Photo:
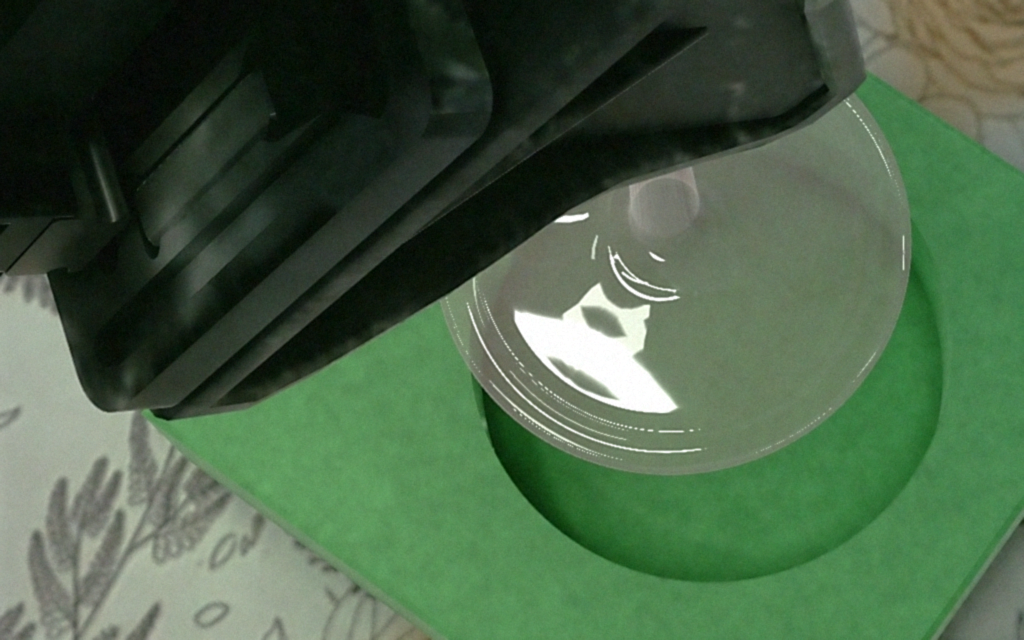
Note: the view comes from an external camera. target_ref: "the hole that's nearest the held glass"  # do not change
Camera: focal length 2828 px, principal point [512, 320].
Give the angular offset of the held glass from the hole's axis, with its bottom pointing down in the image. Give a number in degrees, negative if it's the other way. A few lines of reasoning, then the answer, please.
Bottom at [670, 243]
20 mm back along its center line: [665, 204]
If it were straight, that would be at [667, 205]
The difference has a component of 1.5 px up in the image
At about 6.88 px/mm, that's 1.5 / 6.88 = 0.2 mm
Its tail end leans asin(0.2 / 20) = 1° that way, so its bottom points down in the image
Final answer: 1
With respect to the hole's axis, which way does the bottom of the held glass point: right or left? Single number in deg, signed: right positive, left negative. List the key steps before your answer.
Bottom at [670, 243]
20 mm back along its center line: [665, 204]
If it were straight, that would be at [667, 205]
The difference has a component of 1.9 px left
At about 7.17 px/mm, that's 1.9 / 7.17 = 0.3 mm
Its tail end leans asin(0.3 / 20) = 1° that way, so its bottom points right
Final answer: 1
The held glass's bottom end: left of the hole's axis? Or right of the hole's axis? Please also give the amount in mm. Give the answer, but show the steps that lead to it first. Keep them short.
Bottom at [670, 243], hole at [708, 343]
Gap along the axis ≈ 7.4 mm
Pushed straight in, it lands at [672, 256]
Its miss has a component of 35.4 px left
Scale that way ≈ 6.75 px/mm
Offset = 35.4 / 6.75 = 5.2 mm
Final answer: Left, 5.2 mm
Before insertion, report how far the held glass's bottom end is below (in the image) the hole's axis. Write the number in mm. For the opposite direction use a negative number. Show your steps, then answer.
Bottom at [670, 243], hole at [708, 343]
Gap along the axis ≈ 7.4 mm
Pushed straight in, it lands at [672, 256]
Its miss has a component of 87.8 px up in the image
Scale that way ≈ 6.53 px/mm
Offset = 87.8 / 6.53 = 13.4 mm
Final answer: -13.4
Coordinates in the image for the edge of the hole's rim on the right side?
[951, 338]
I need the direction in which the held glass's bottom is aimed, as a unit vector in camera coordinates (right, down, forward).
[0.09, 0.25, 0.96]
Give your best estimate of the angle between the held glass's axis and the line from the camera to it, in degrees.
16°
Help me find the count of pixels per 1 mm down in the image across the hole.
6.6
